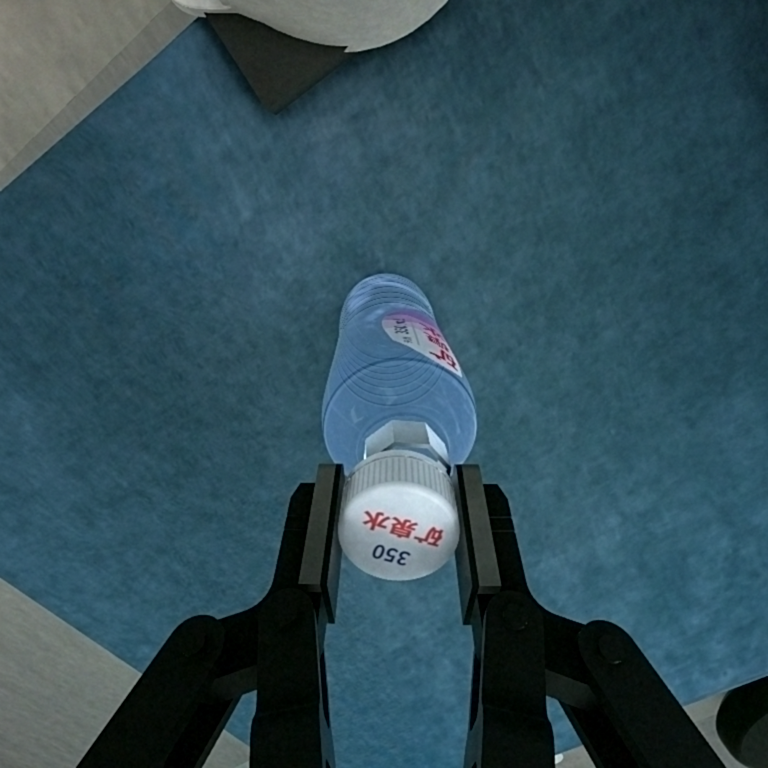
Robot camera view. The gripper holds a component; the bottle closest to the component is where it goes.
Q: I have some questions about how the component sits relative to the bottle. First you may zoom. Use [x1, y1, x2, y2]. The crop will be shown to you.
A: [290, 400, 470, 580]
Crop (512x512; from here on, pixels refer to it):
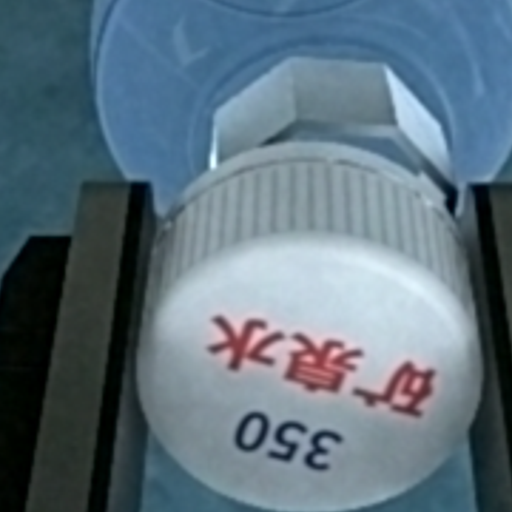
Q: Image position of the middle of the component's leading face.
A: [308, 276]
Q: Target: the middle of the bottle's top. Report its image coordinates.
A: [332, 226]
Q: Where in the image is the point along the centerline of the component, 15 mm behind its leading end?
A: [308, 374]
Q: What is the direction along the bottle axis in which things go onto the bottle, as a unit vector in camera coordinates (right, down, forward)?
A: [-0.03, -0.41, 0.91]
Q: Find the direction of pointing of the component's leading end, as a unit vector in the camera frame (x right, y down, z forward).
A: [0.02, -0.39, 0.92]
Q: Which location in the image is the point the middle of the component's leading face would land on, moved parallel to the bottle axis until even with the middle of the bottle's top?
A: [305, 253]
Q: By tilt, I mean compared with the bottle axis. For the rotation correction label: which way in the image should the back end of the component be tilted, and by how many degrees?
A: Right, 3.0°
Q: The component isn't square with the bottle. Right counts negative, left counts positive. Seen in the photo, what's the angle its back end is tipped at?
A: 3.0°
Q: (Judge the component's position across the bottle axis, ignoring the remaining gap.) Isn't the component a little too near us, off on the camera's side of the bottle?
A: No
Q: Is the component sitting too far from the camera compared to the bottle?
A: Yes
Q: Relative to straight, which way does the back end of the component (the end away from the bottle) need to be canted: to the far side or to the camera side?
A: Far side
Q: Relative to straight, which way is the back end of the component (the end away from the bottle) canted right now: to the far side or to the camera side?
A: Camera side
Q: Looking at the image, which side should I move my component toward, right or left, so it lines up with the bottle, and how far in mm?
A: Right, 3.1 mm
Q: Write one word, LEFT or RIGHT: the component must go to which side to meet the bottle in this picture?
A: RIGHT
